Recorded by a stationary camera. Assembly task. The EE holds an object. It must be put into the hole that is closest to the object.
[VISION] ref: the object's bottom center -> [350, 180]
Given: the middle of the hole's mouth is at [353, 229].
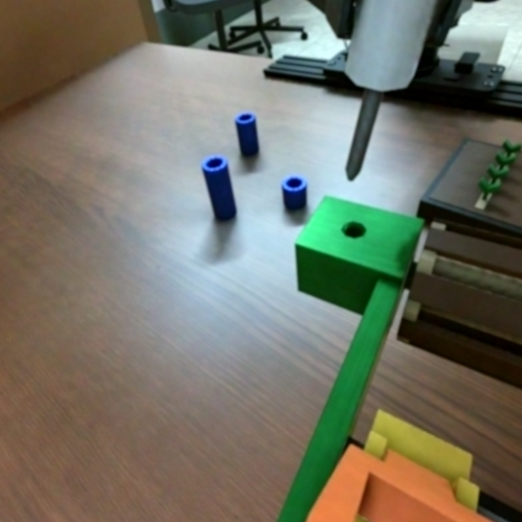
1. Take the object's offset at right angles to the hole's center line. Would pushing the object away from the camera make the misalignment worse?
No

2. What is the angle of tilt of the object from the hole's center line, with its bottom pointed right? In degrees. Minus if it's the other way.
-8.2

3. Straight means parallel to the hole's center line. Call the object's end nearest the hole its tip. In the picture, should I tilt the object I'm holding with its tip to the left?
No

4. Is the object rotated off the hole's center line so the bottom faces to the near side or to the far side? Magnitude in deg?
far side, 2.4°

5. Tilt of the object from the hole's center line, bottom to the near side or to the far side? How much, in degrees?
far side, 2.4°

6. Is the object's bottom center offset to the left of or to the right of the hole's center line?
left

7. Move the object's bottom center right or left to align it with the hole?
right

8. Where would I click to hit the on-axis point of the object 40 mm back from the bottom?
[388, 39]

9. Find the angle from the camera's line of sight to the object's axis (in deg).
50.0°

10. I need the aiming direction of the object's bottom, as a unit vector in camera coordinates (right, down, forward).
[0.02, 0.67, 0.74]

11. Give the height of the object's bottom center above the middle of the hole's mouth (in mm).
26 mm

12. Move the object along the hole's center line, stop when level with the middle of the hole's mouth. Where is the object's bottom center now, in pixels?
[346, 241]
